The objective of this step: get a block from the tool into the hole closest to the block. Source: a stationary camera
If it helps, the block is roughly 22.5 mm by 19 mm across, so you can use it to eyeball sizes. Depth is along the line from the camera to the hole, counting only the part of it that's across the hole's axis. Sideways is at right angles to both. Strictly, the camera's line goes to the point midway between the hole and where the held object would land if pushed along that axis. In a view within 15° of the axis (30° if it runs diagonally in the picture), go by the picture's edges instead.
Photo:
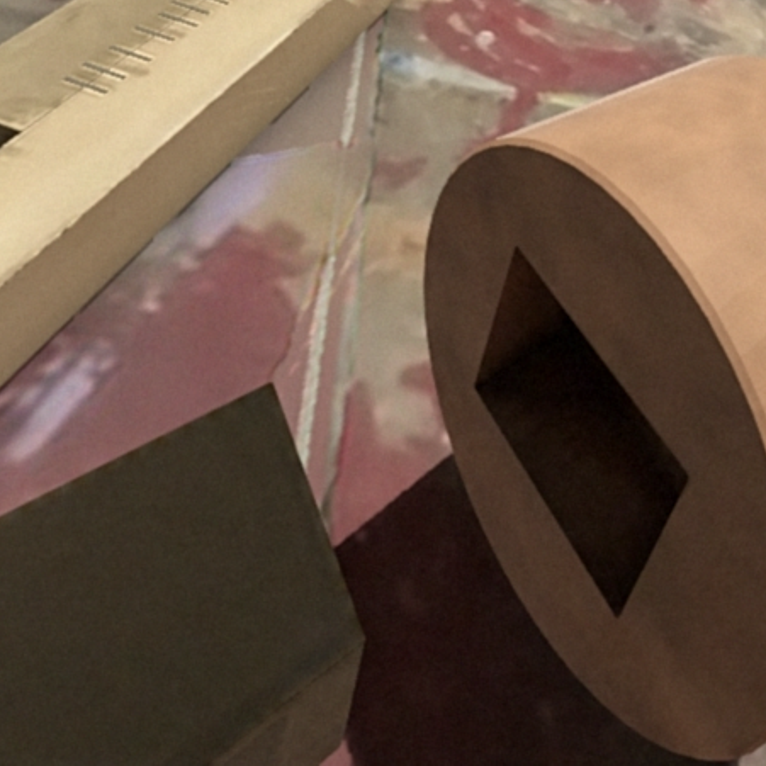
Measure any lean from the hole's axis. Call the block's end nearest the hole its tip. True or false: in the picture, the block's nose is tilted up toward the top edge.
False

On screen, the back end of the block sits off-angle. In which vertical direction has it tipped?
Up

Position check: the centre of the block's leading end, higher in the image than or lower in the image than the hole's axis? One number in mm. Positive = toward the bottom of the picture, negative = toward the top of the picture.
-4.3

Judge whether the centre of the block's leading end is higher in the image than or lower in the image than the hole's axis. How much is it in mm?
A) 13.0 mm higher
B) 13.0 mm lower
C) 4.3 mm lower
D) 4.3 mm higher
D

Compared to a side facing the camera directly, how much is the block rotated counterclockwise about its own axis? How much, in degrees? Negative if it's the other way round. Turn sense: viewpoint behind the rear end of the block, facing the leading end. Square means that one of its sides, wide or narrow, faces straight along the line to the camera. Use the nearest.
21.1

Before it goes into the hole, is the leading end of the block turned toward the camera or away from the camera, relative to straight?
toward

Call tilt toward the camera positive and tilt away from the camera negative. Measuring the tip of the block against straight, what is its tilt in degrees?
+2.8°

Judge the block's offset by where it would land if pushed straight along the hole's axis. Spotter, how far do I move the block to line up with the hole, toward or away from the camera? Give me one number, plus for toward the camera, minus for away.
+9.2 mm
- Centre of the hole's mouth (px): [564, 424]
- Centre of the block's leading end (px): [306, 554]
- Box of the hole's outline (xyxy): [473, 243, 690, 621]
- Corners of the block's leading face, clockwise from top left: [273, 378], [366, 639], [343, 746], [262, 492]
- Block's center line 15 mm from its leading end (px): [82, 703]
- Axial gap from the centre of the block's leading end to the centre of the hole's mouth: 20.8 mm
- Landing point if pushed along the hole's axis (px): [511, 409]
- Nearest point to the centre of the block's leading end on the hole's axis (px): [351, 590]
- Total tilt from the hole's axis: 3.5 degrees
